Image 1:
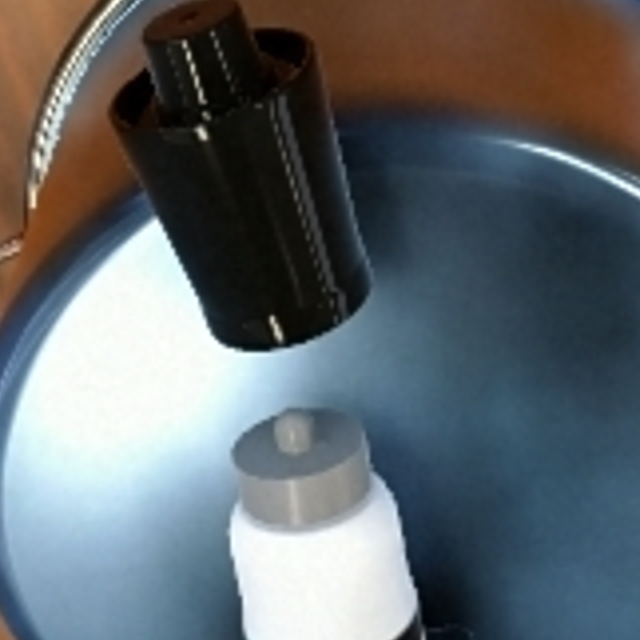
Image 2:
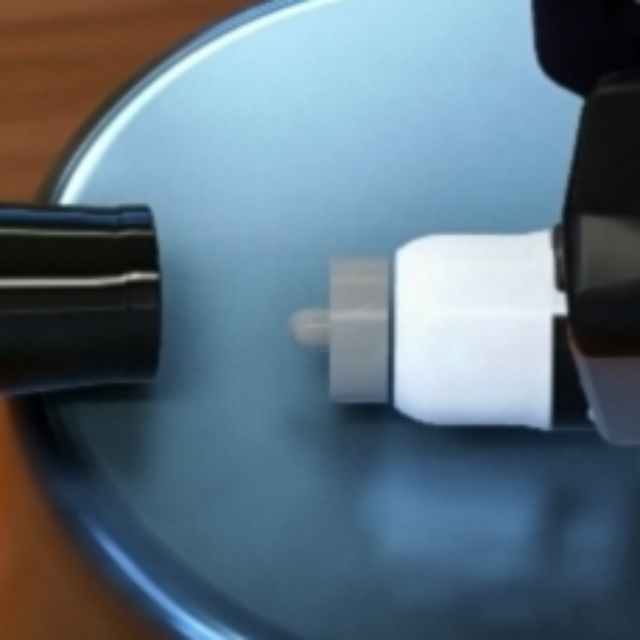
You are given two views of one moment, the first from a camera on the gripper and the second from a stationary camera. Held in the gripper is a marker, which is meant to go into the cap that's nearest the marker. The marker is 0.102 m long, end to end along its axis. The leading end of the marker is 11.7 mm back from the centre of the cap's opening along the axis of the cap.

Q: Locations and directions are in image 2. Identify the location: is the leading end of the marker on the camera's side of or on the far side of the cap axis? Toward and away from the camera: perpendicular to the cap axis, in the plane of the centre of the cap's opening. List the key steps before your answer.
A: Image 2: leading end at (287, 329), cap at (151, 292)
Image 1: leading end at (291, 408), cap at (290, 303)
Let g be the gap along the axis, d the offset away from image 2's camera, and s the offset downward in image 2
s ≈ 3.6 mm
In image 2 it looks 11.8 mm out along the axis: 0.99 g - 0.12 d = 11.8
In image 1 it looks -3.3 mm across the axis (right is positive): 0.77 d - 0.64 s = -3.3
Solving: g = 11.8 mm, d = -1.3 mm
Answer: camera's side
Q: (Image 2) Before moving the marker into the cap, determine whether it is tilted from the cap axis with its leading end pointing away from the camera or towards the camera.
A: away
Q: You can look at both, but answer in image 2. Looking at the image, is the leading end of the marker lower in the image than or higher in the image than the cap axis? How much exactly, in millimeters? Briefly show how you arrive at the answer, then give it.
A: Leading end at (287, 329), cap at (151, 292)
Gap along the axis ≈ 11.7 mm
Pushed straight in, it lands at (154, 333)
Its miss has a component of 41.1 px down in the image
Scale that way ≈ 11.44 px/mm
Offset = 41.1 / 11.44 = 3.6 mm
Answer: 3.6 mm lower
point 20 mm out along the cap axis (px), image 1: (352, 476)
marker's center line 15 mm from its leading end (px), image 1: (317, 542)
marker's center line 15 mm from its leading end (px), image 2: (460, 329)
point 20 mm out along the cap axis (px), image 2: (378, 285)
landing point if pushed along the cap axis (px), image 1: (253, 305)
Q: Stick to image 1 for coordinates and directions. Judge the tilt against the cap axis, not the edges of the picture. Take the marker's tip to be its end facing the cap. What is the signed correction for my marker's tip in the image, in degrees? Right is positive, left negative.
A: -8°
